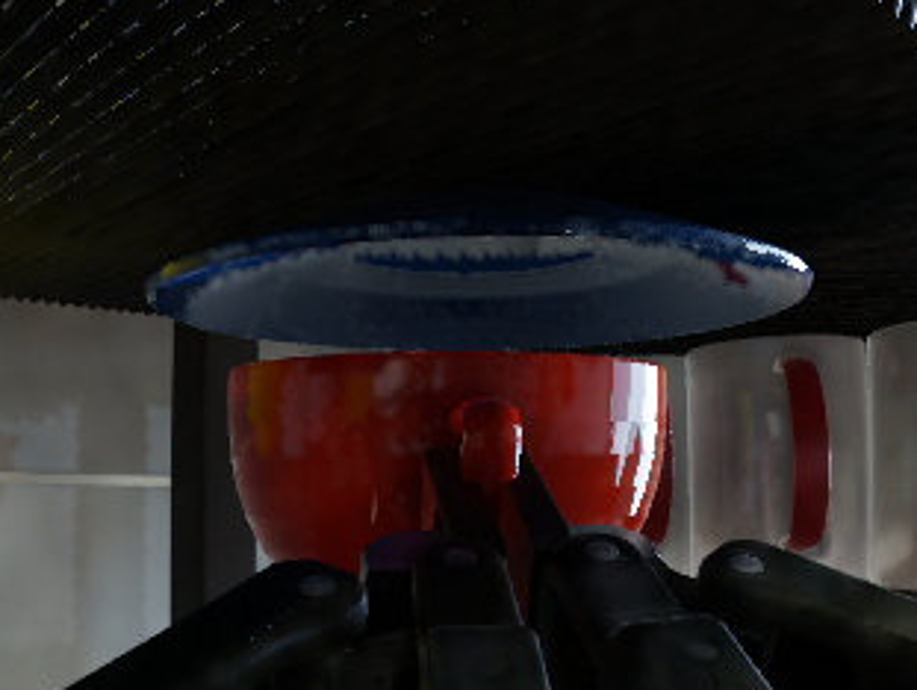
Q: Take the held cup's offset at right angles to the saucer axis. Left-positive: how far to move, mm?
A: -5.5 mm

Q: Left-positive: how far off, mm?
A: 5.5 mm
